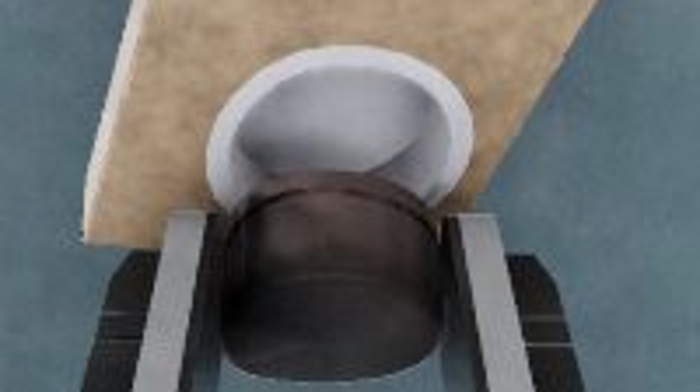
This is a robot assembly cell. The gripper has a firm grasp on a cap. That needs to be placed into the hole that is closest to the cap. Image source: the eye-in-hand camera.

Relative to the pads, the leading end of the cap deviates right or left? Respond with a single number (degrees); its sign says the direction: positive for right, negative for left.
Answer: -1.4

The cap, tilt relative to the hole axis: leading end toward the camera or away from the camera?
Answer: toward

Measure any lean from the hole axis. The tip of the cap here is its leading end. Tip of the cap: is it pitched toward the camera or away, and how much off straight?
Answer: Toward, 5.9°

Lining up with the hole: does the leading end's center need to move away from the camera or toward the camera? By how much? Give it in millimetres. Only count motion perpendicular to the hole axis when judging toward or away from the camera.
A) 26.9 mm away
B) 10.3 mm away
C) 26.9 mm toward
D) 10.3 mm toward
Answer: D

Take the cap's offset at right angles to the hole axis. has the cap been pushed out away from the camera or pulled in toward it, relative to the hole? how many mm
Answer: pushed out away from the camera, 10.3 mm

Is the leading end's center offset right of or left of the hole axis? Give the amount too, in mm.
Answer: 3.6 mm left

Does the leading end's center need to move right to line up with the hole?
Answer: yes

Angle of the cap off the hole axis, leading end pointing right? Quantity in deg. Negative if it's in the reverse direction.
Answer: 8.0
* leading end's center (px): (328, 232)
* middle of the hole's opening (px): (338, 154)
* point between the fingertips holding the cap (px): (332, 289)
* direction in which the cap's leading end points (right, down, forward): [0.00, -0.70, 0.71]
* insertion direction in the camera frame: [-0.13, -0.61, 0.79]
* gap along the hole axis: 4.9 mm
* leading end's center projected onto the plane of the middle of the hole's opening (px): (323, 207)
